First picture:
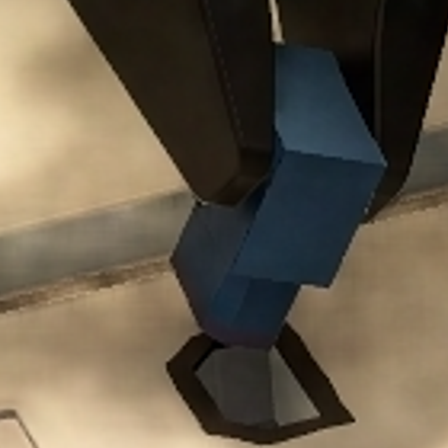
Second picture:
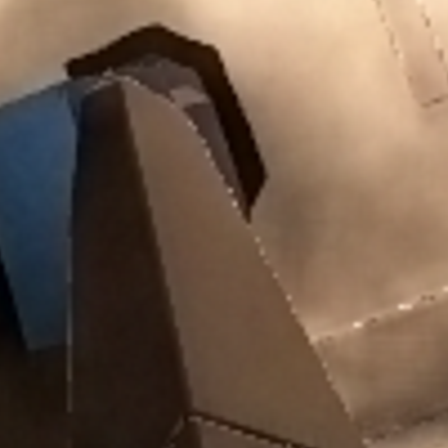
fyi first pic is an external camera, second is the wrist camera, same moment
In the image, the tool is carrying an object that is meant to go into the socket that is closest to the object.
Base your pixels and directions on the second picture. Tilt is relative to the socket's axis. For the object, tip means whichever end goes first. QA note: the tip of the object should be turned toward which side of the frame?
Left

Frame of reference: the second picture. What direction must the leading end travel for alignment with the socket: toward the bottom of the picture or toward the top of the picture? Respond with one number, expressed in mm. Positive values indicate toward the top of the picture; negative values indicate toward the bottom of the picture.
2

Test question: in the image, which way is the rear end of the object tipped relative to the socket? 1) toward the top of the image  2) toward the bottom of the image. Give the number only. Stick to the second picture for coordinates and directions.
2

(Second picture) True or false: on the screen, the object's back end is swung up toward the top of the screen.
False

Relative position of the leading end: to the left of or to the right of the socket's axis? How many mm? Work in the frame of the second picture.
Right, 3 mm

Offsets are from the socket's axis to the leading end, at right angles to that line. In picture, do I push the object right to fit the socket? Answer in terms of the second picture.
No
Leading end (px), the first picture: (217, 299)
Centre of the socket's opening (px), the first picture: (252, 382)
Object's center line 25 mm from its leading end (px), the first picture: (302, 113)
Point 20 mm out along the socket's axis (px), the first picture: (239, 226)
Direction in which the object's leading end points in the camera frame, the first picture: [-0.34, 0.77, 0.54]
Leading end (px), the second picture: (198, 171)
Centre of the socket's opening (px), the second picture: (173, 139)
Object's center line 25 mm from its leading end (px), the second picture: (56, 216)
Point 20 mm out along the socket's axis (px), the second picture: (155, 167)
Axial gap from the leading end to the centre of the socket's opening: 10 mm
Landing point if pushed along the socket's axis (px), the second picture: (204, 157)
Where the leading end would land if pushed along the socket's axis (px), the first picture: (223, 374)

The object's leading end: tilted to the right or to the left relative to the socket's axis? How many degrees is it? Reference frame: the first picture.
Left, 25.0°

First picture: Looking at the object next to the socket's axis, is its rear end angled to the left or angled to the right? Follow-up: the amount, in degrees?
Right, 25.0°
